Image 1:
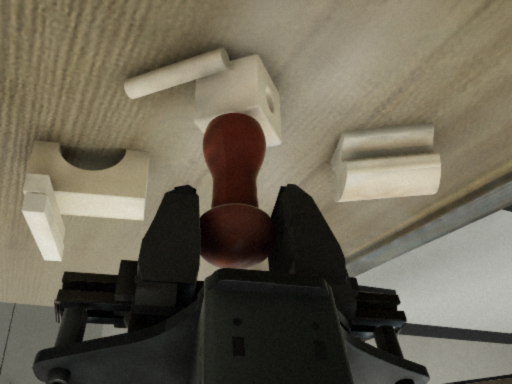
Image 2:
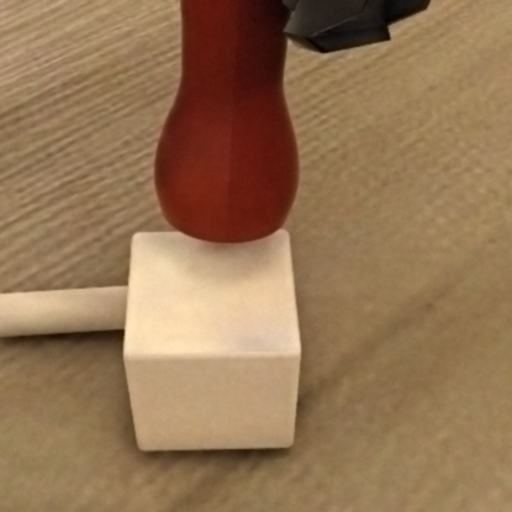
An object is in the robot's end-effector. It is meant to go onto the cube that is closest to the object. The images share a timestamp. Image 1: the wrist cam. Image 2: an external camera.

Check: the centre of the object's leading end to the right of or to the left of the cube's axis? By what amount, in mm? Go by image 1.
Left, 2.1 mm
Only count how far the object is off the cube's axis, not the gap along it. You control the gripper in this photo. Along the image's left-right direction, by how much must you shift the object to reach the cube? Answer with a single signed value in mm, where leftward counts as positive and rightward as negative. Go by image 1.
-2.1 mm
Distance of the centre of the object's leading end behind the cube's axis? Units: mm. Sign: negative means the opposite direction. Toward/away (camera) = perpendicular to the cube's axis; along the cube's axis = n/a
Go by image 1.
-11.9
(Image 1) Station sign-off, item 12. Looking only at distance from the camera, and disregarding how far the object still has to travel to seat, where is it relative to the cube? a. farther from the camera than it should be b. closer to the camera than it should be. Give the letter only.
b
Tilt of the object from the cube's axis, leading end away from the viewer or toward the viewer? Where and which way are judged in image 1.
Away
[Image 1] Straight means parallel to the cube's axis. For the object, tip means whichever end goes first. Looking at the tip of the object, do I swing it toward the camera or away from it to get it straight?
Toward
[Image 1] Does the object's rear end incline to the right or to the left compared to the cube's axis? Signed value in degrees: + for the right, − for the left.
1
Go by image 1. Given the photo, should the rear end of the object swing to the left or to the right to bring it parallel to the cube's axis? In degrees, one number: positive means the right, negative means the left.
-1
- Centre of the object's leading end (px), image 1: (234, 131)
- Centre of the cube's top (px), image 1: (239, 134)
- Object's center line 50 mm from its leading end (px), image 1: (235, 242)
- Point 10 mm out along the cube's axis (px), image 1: (239, 155)
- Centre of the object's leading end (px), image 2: (224, 209)
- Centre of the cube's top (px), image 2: (210, 284)
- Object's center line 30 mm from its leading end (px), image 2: (234, 38)
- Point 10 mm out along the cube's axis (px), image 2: (209, 239)
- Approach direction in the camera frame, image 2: [0.02, 0.66, 0.75]
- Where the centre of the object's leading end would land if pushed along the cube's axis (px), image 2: (224, 238)
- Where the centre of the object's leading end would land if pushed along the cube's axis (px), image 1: (234, 118)
